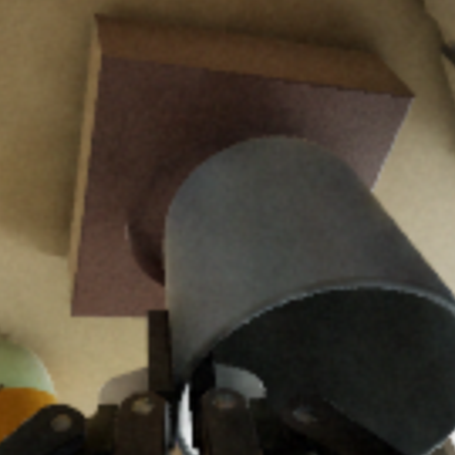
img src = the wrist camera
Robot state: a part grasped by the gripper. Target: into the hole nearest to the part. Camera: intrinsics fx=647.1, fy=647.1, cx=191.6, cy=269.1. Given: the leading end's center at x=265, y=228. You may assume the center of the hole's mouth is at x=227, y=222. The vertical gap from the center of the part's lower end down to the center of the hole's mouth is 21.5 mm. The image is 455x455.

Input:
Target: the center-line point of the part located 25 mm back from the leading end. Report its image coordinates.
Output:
x=279, y=267
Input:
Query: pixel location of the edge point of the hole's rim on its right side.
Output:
x=324, y=185
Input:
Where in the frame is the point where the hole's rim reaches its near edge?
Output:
x=194, y=141
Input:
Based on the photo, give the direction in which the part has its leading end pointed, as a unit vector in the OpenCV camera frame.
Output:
[-0.11, -0.60, 0.79]
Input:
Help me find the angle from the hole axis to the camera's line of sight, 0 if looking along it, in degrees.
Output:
39
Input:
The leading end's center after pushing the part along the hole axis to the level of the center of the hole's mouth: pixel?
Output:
x=252, y=196
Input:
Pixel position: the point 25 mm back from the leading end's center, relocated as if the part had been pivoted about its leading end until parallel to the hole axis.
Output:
x=283, y=270
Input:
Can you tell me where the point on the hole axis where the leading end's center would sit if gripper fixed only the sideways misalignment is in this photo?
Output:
x=239, y=255
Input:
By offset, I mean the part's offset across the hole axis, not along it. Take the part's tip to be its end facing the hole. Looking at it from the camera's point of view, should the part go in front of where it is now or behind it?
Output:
behind
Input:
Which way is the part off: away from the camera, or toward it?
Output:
toward
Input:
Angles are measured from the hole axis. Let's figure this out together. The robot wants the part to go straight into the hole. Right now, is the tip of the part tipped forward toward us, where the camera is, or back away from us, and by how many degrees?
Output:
Back away from us, 5 degrees.
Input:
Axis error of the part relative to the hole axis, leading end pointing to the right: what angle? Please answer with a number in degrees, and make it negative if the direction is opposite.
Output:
2
